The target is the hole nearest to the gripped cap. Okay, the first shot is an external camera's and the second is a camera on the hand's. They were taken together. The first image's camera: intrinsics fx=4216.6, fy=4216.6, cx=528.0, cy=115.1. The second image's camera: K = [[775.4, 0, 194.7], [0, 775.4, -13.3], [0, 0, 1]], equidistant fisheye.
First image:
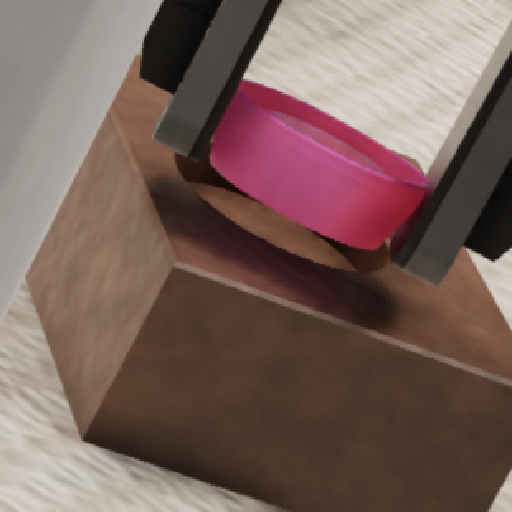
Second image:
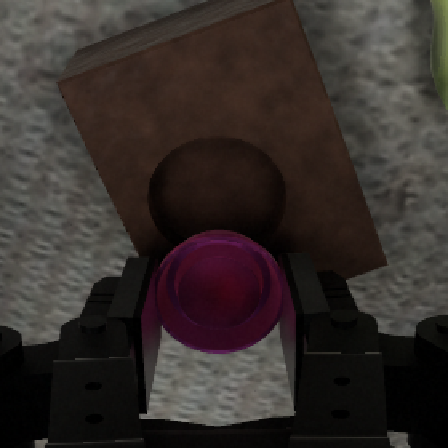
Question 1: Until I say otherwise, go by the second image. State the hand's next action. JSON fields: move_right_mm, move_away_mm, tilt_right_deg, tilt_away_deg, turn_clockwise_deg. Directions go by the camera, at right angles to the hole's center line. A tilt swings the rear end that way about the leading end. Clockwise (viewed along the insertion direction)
{"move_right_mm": -0.8, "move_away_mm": -17.7, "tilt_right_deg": -1, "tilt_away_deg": 9, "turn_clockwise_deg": 0}
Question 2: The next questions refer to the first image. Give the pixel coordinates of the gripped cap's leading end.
(293, 203)
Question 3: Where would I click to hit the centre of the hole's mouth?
(282, 206)
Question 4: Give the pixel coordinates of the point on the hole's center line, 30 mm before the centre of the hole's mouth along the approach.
(382, 17)
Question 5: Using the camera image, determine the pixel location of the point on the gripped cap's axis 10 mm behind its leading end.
(329, 137)
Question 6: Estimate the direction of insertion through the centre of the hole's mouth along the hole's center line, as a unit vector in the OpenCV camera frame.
[-0.46, 0.85, 0.27]
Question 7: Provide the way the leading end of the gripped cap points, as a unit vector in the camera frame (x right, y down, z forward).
[-0.48, 0.87, 0.11]
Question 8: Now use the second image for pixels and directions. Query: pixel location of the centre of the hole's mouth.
(217, 199)
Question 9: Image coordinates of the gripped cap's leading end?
(218, 278)
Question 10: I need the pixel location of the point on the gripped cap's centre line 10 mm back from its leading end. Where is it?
(219, 296)
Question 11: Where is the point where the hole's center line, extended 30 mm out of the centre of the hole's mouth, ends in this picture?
(215, 267)
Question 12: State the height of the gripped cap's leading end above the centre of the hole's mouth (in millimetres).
6.8 mm
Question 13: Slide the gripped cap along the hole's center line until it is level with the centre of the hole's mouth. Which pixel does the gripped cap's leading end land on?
(219, 263)
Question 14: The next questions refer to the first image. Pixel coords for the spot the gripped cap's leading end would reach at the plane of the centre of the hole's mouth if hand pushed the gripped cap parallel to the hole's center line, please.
(270, 247)
